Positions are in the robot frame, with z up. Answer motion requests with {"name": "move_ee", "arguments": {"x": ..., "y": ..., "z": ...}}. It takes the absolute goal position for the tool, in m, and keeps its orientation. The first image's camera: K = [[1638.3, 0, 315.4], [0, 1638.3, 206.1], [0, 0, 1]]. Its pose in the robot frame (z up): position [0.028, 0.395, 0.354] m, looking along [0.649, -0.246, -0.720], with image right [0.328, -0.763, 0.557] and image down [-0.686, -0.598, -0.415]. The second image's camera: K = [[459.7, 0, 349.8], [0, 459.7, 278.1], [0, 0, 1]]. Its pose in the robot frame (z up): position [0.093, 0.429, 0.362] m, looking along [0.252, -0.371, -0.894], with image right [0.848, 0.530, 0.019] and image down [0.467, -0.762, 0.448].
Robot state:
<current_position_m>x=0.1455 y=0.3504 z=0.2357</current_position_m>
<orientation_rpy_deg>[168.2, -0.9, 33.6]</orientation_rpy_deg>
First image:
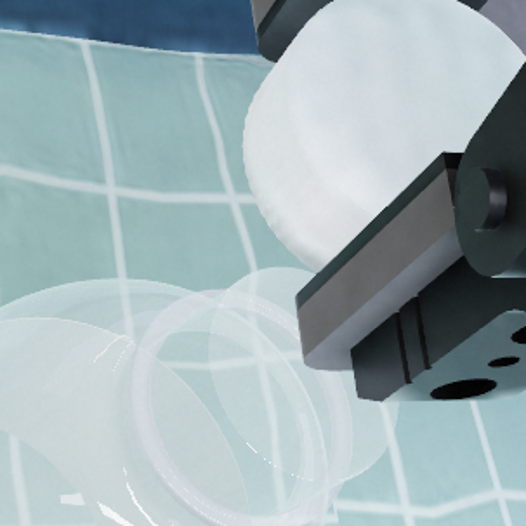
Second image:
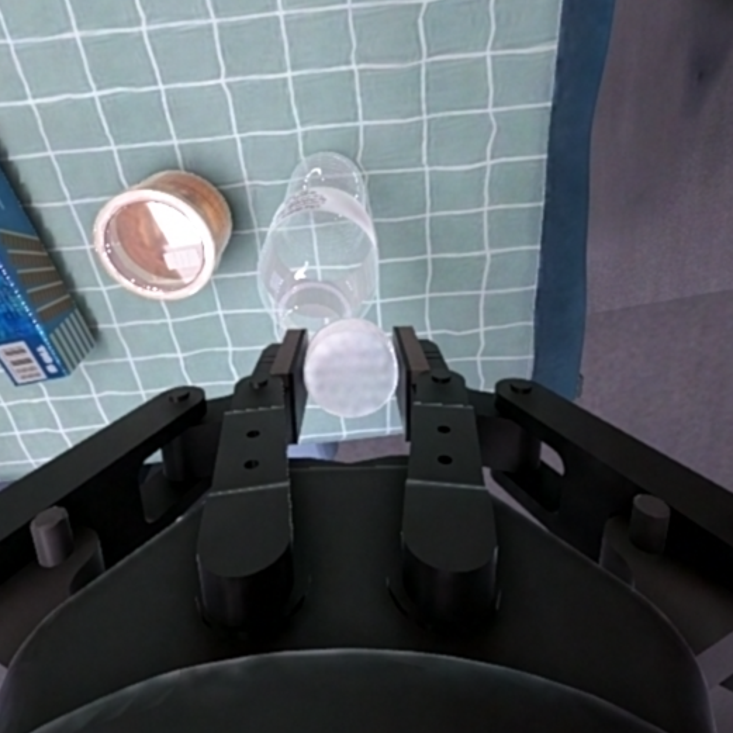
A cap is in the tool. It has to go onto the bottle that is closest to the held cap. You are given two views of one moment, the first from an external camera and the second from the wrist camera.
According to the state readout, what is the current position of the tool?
x=0.1455 y=0.3504 z=0.2357
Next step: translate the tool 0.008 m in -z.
{"name": "move_ee", "arguments": {"x": 0.1455, "y": 0.3504, "z": 0.2277}}
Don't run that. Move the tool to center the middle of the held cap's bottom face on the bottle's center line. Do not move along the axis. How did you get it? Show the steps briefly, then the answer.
Now at x=0.1455 y=0.3504 z=0.2357
Move by x=-0.0101 y=-0.0110 z=0.0000
x: 0.1455 - 0.0101 = 0.1354
y: 0.3504 - 0.0110 = 0.3394
z: 0.2357 + 0.0000 = 0.2357
So: {"name": "move_ee", "arguments": {"x": 0.1354, "y": 0.3394, "z": 0.2357}}
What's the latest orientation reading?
[168.2, -0.9, 33.6]
